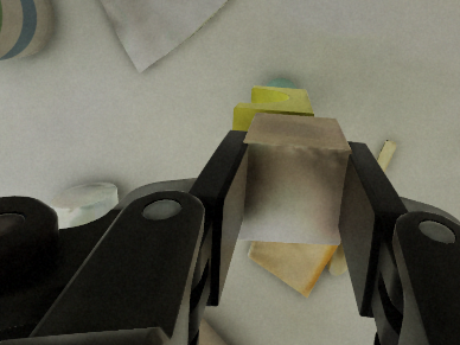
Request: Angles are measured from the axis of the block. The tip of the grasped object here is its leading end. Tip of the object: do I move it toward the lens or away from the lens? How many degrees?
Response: Away from the lens, 3.1°

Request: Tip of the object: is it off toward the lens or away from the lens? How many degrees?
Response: Toward the lens, 3.1°

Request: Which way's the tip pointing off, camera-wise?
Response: Toward the camera.

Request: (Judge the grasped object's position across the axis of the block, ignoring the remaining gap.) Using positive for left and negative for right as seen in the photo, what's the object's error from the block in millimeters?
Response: -8 mm
